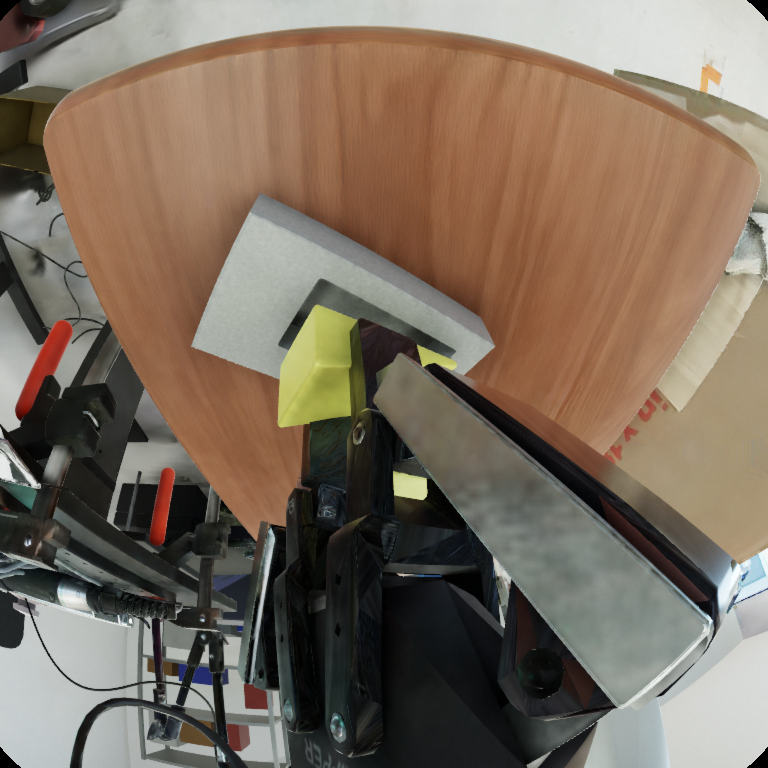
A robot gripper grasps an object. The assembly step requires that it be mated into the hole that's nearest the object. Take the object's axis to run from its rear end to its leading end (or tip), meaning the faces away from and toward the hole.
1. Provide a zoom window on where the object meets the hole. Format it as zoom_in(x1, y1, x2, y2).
zoom_in(190, 170, 550, 530)
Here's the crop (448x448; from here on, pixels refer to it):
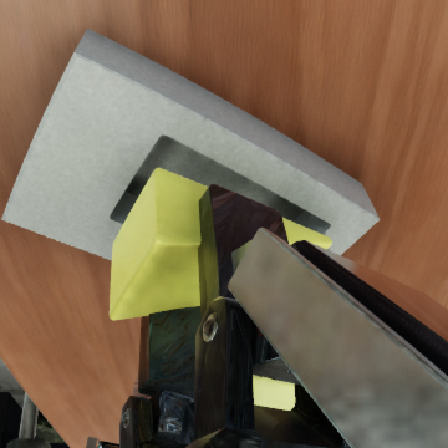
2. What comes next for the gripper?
Roll the object 3° clockwise, as seen from its rear end. Then push it straight in.
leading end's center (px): (226, 237)
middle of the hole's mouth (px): (225, 219)
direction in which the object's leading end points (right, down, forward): [-0.16, -0.75, 0.65]
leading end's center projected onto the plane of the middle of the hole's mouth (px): (223, 218)
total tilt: 2°
